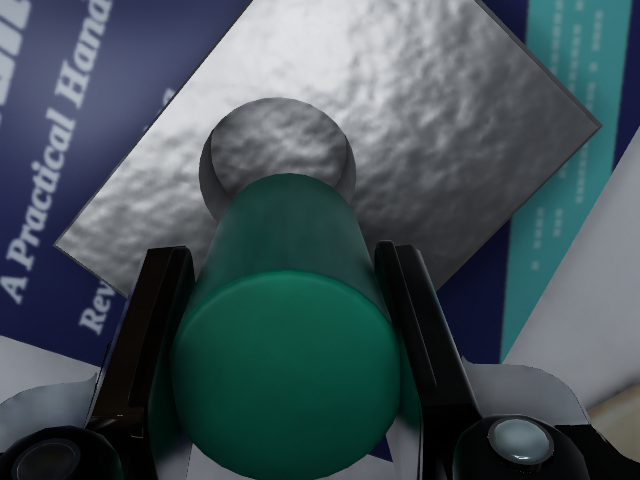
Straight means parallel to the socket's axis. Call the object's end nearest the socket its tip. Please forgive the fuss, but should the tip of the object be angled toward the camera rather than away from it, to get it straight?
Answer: Yes
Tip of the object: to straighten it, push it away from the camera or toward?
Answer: Toward
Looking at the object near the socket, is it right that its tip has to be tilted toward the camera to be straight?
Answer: Yes
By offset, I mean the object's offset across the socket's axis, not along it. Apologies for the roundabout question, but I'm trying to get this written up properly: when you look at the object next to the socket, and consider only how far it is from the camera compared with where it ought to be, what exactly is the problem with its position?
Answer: It's too far from the camera
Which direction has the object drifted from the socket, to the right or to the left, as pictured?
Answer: It has drifted to the right.
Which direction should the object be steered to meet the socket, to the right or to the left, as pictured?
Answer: It should be steered to the left.
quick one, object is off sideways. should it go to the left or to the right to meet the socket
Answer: to the left
